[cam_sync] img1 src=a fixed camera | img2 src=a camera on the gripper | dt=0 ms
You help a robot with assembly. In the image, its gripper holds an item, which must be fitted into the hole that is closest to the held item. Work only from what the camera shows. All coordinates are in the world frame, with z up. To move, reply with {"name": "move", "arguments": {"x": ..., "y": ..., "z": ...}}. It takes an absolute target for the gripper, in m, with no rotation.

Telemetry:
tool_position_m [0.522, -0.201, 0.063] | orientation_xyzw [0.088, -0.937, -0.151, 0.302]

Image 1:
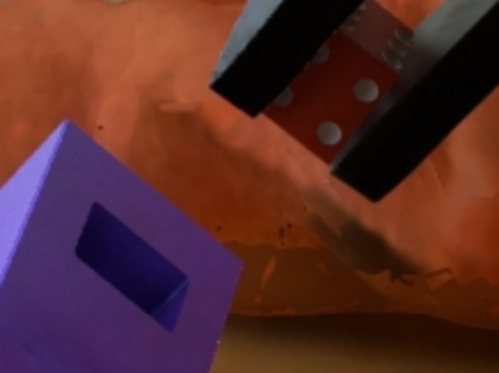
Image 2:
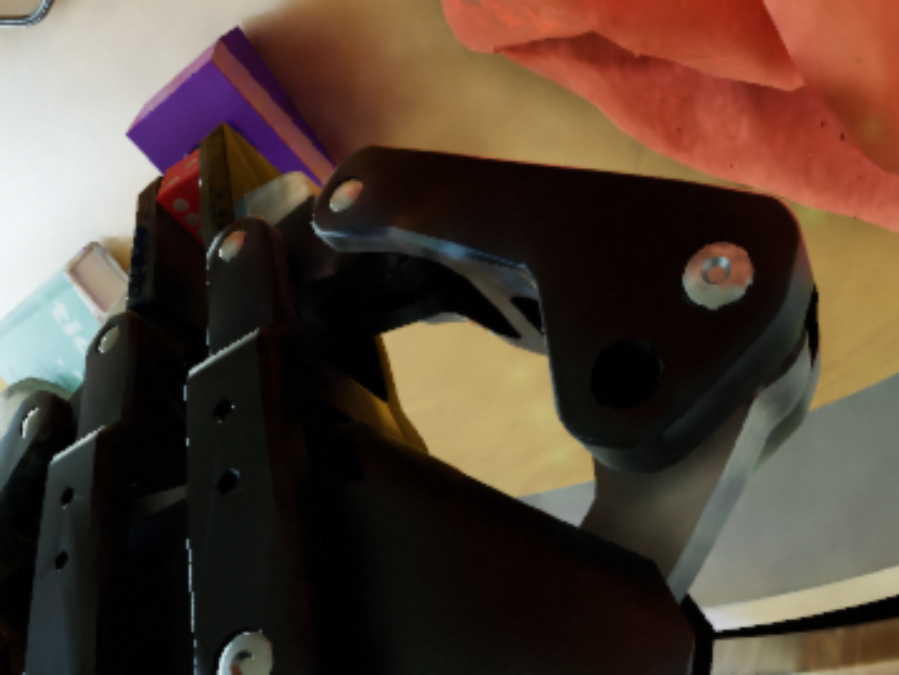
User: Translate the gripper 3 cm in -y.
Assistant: {"name": "move", "arguments": {"x": 0.522, "y": -0.231, "z": 0.063}}
